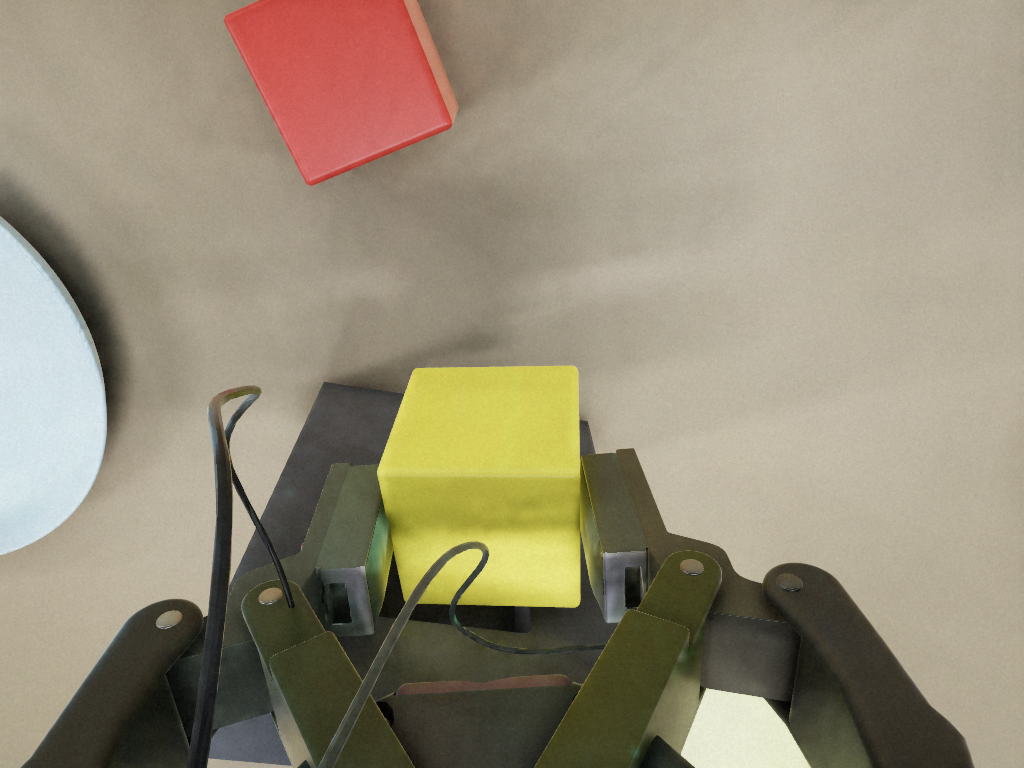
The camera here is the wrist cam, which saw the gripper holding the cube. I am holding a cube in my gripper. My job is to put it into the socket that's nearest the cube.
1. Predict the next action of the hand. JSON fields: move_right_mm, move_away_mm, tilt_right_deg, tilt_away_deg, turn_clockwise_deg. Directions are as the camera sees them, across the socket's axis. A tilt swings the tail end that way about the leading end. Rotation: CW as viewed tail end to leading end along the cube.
{"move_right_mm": -16.2, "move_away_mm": -2.0, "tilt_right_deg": 13, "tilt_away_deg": 8, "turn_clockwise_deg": -5}
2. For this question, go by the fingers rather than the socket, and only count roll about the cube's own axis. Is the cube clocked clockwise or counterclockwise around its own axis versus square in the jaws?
clockwise
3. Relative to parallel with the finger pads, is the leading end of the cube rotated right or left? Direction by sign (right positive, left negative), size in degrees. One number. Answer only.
1
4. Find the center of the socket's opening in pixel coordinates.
[441, 557]
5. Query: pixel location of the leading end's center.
[498, 543]
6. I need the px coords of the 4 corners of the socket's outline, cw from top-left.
[368, 494], [523, 515], [531, 634], [337, 611]
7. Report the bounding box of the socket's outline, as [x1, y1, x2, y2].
[337, 494, 531, 634]
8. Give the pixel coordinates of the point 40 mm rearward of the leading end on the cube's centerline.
[488, 440]
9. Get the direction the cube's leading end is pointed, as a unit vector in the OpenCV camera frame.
[0.06, 0.83, 0.55]
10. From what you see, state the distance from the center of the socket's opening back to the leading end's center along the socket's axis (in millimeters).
8 mm
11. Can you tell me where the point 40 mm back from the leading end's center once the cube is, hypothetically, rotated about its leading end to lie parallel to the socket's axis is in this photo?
[523, 433]
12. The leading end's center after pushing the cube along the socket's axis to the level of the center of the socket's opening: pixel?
[494, 563]
